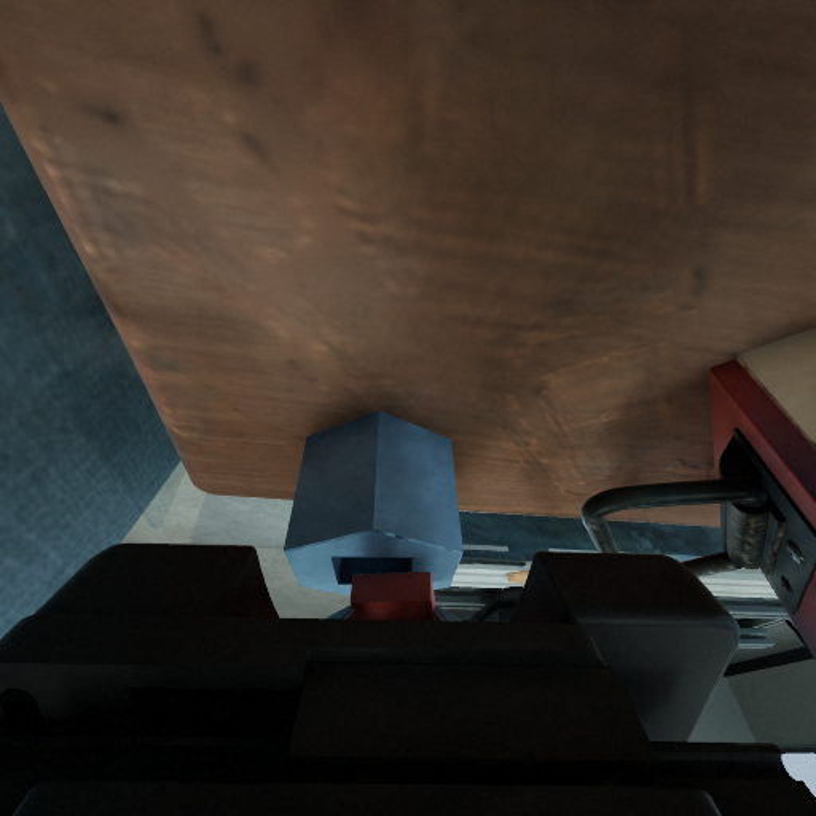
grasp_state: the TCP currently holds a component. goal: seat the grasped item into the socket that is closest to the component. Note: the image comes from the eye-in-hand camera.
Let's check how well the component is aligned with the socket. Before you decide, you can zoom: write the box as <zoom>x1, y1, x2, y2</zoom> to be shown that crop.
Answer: <zoom>300, 450, 530, 680</zoom>
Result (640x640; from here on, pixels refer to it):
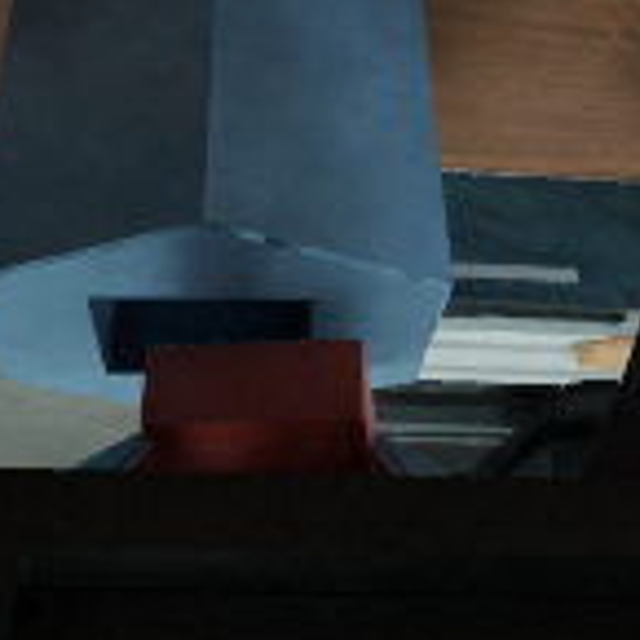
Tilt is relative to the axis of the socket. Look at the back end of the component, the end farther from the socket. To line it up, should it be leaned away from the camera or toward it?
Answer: Away
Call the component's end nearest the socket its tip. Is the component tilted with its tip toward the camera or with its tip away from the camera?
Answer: It's tilted 3° with its tip away from the camera.
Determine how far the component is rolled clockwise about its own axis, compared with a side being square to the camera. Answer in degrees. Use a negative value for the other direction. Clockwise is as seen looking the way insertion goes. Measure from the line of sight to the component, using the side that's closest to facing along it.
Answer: -8
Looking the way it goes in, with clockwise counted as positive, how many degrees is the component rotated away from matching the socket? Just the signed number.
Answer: -9
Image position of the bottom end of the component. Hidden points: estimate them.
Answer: (266, 379)
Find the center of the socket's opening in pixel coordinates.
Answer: (208, 338)
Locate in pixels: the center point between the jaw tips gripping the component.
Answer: (255, 459)
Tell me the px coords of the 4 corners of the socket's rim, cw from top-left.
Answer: (86, 297), (325, 299), (312, 374), (106, 373)
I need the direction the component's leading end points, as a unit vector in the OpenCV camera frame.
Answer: [0.01, -0.71, 0.71]
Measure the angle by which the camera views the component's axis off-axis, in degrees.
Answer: 70°
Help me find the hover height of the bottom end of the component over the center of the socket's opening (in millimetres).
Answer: 5 mm
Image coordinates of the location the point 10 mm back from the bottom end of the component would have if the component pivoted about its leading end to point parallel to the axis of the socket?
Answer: (266, 457)
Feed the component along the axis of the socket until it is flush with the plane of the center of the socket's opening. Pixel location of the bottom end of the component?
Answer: (267, 343)
